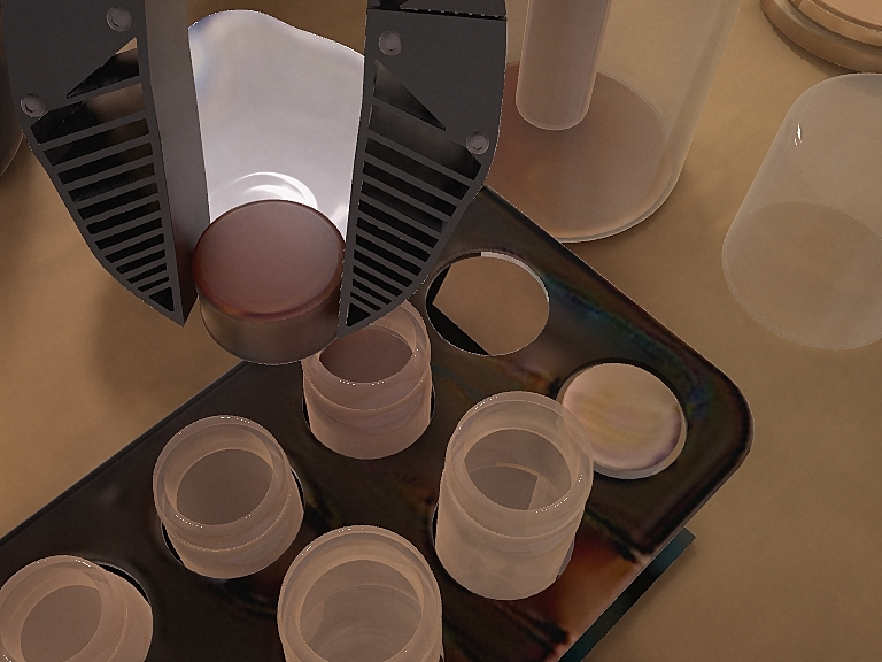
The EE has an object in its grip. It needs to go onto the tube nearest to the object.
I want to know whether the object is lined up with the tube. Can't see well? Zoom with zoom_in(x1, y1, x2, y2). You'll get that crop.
zoom_in(0, 100, 480, 580)
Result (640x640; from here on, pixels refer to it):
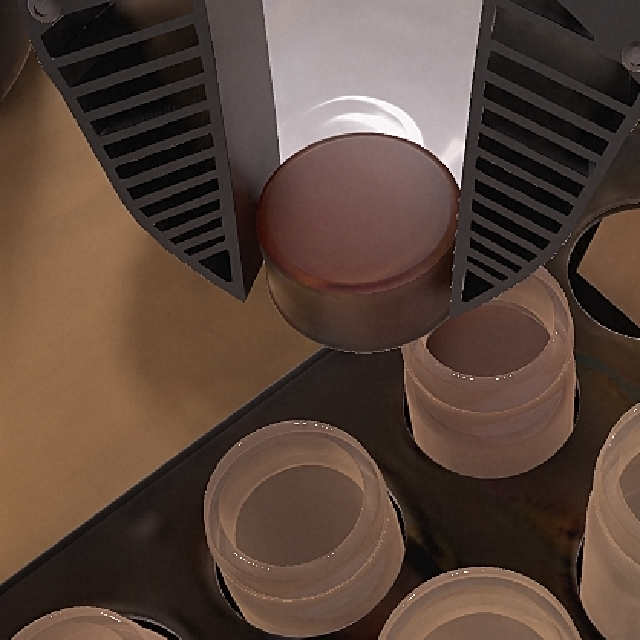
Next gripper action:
Shift the object 17 mm right and 7 mm closer to the camera. Then guide it straight on.
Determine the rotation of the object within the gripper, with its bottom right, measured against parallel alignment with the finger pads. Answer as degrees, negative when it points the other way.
1
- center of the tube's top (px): (486, 314)
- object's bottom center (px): (369, 267)
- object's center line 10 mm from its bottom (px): (363, 228)
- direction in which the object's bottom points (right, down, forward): [-0.05, 0.54, 0.84]
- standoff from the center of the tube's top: 6 mm
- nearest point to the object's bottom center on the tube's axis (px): (485, 293)
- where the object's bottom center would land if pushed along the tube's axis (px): (373, 288)
